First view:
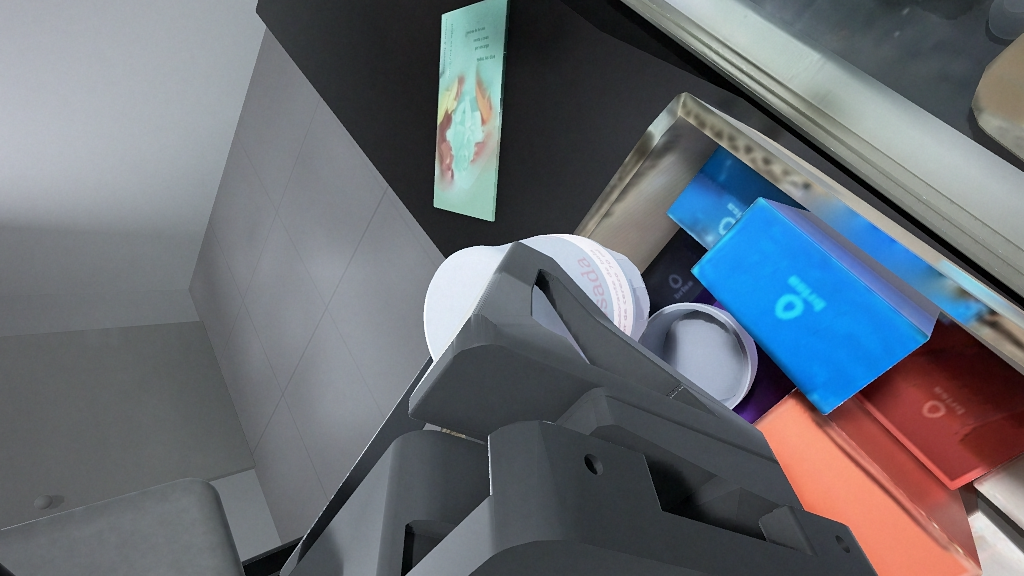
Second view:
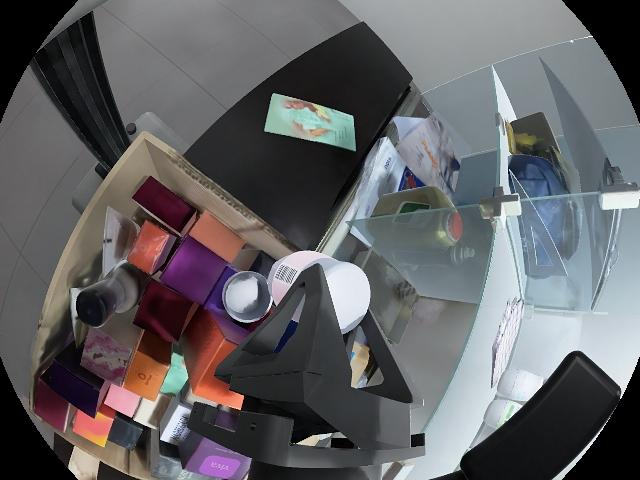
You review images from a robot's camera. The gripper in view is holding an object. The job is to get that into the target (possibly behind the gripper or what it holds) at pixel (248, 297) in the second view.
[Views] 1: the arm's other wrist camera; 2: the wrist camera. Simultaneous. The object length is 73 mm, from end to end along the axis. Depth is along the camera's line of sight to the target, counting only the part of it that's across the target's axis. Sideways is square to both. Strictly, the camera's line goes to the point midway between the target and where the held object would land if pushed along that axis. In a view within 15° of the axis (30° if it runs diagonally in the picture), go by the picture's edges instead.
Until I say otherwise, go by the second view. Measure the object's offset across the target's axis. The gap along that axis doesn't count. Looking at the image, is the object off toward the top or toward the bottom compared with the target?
It's off toward the top of the image.
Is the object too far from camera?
Yes
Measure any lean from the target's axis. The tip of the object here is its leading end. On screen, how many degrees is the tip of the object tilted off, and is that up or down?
3°, up
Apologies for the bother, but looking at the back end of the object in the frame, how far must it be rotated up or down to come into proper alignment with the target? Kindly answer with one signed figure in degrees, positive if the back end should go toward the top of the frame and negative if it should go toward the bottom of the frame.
+3°
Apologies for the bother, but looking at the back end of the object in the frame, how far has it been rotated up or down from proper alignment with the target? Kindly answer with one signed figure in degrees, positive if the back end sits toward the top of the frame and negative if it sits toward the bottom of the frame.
-3°
